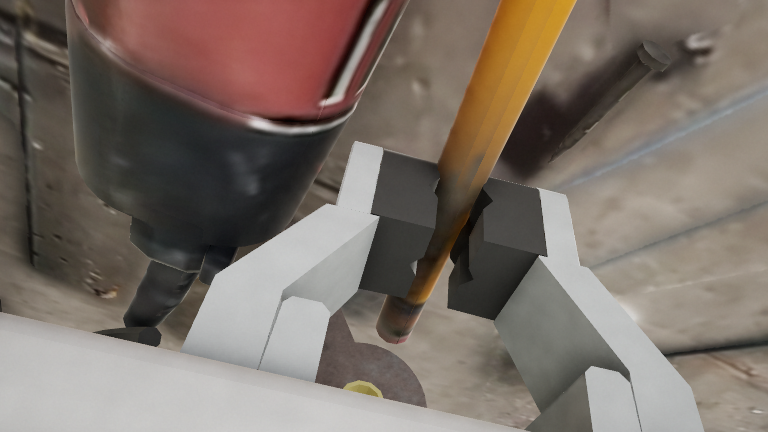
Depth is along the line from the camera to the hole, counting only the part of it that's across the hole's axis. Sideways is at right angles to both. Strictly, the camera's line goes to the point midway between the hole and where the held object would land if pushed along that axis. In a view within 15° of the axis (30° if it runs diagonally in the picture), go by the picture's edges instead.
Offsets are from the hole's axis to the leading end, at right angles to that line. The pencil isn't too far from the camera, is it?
Yes, it is.
